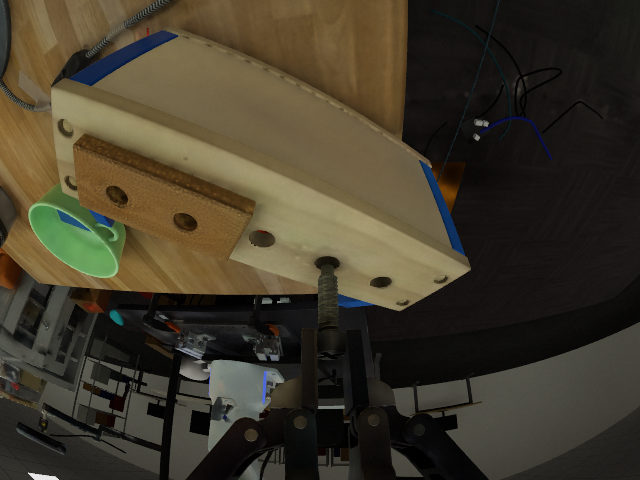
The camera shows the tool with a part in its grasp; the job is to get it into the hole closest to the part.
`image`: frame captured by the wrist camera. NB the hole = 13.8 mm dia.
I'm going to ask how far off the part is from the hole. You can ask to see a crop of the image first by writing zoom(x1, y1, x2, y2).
zoom(290, 210, 400, 320)
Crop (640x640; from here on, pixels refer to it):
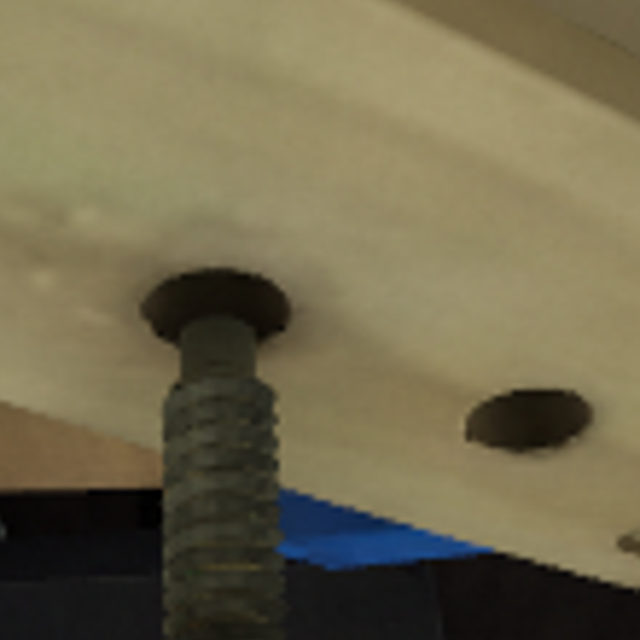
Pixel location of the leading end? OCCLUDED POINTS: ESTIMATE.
(217, 333)
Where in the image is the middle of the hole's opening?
(217, 312)
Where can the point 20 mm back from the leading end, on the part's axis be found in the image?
(222, 517)
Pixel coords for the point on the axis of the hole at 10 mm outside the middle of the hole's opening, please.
(217, 400)
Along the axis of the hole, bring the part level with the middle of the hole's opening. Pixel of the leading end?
(217, 323)
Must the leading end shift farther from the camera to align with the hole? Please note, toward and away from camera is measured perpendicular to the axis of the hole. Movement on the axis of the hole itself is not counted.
no
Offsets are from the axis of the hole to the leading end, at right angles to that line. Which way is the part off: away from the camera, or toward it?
away
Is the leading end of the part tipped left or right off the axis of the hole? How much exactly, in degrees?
1° left
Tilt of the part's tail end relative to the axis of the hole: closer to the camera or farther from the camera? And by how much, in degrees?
2° farther
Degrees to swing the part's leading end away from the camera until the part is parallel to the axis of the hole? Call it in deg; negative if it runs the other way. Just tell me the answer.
2
